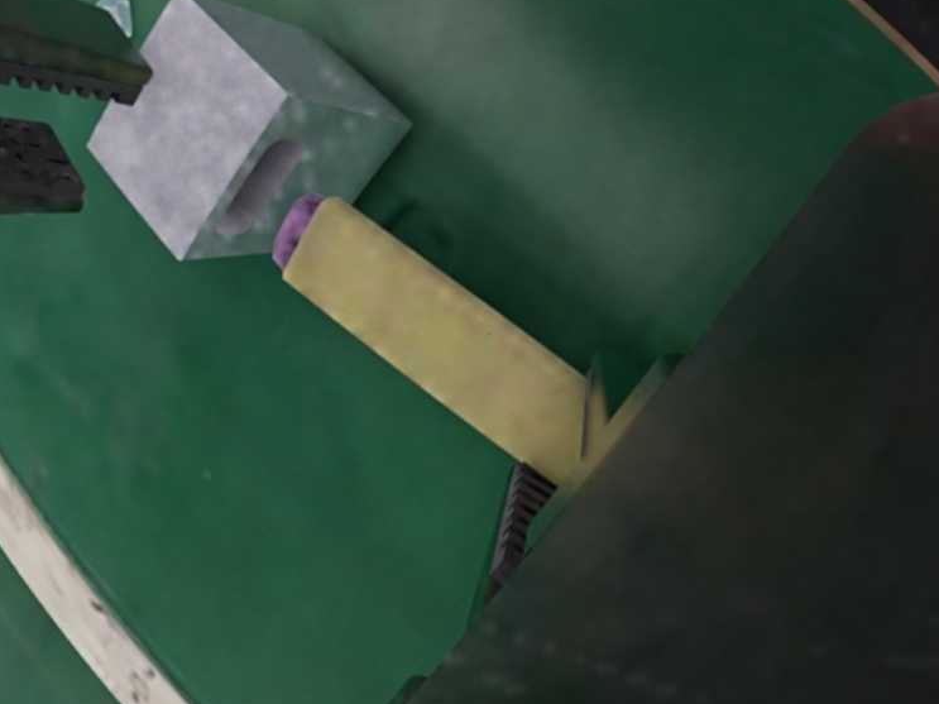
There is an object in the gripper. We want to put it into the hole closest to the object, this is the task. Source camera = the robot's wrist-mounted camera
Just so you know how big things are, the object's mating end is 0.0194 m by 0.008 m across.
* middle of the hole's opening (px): (260, 187)
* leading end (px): (289, 222)
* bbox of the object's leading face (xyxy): [267, 188, 311, 254]
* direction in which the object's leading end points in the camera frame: [-0.80, -0.59, 0.02]
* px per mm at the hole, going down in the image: 4.9
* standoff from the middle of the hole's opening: 11 mm
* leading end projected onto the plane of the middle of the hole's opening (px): (256, 186)

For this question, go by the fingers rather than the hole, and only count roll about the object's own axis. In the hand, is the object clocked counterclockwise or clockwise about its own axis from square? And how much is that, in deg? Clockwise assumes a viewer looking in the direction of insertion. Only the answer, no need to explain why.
clockwise, 1°

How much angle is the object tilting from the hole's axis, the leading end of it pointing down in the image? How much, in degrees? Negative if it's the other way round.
+8

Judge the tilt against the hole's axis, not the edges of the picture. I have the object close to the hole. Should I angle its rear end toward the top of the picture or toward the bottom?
Bottom

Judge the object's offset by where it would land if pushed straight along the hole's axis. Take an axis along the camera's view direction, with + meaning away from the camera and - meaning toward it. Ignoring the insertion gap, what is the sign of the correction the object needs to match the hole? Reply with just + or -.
+

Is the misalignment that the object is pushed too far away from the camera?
No
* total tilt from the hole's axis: 8°
